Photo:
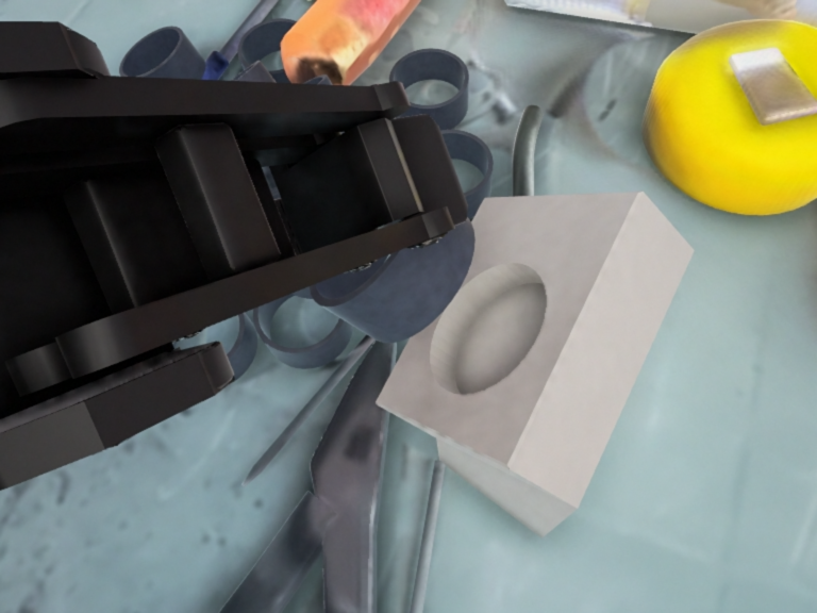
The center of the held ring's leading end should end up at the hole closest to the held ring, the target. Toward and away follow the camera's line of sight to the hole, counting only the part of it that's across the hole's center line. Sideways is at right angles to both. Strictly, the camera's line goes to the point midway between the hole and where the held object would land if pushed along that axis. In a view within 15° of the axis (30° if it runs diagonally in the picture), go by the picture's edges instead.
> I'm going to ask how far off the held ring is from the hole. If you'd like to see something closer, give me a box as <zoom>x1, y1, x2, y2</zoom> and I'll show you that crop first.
<zoom>330, 190, 630, 490</zoom>
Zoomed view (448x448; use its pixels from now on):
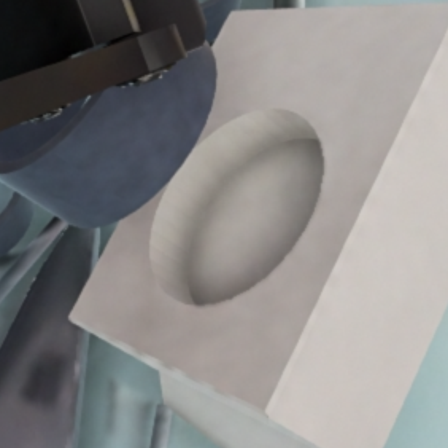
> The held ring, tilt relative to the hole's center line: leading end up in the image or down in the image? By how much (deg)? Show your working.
Leading end at [128, 125]
10 mm back along its center line: [72, 85]
If it were straight, that would be at [72, 84]
The difference has a component of 0.5 px down in the image
At about 8.1 px/mm, that's 0.5 / 8.1 = 0.1 mm
Its rear end leans asin(0.1 / 10) = 1° that way, so its leading end points up in the image
Answer: 1° up
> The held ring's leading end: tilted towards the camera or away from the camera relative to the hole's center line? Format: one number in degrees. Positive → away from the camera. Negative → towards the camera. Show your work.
If it were straight, the held ring would be seen about 60° from end-on
It's seen about 58° from end-on
Its rear end leans 60 - 58 = 2° towards the camera, so its leading end points away from the camera
Answer: +2
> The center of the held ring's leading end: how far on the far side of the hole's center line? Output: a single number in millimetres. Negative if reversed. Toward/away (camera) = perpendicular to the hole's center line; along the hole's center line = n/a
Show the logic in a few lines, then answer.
Leading end at [128, 125], hole at [230, 203]
Gap along the axis ≈ 23.5 mm
Pushed straight in, it lands at [242, 210]
Its miss has a component of 13.8 px towards the camera
Scale that way ≈ 4.37 px/mm
Offset = 13.8 / 4.37 = 3.2 mm
Answer: -3.2
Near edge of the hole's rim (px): [292, 249]
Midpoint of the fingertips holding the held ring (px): [60, 24]
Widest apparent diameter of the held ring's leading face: 230 px
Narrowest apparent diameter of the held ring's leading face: 121 px
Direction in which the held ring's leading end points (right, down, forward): [0.69, 0.47, 0.54]
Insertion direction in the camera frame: [0.70, 0.49, 0.52]
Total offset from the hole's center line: 3.2 mm
